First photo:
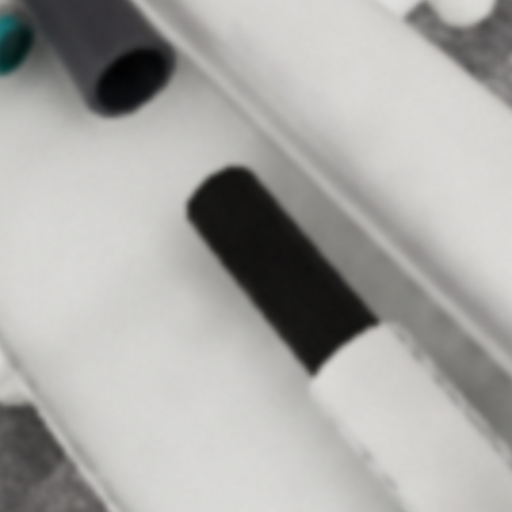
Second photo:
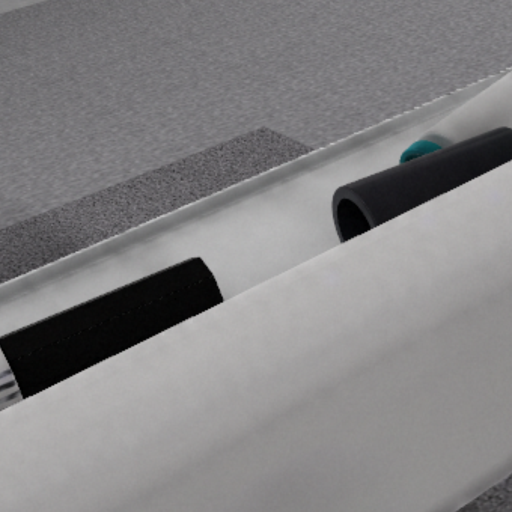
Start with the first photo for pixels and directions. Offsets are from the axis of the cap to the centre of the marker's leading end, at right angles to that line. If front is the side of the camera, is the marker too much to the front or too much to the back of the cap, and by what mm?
Too much to the front, 1.7 mm.
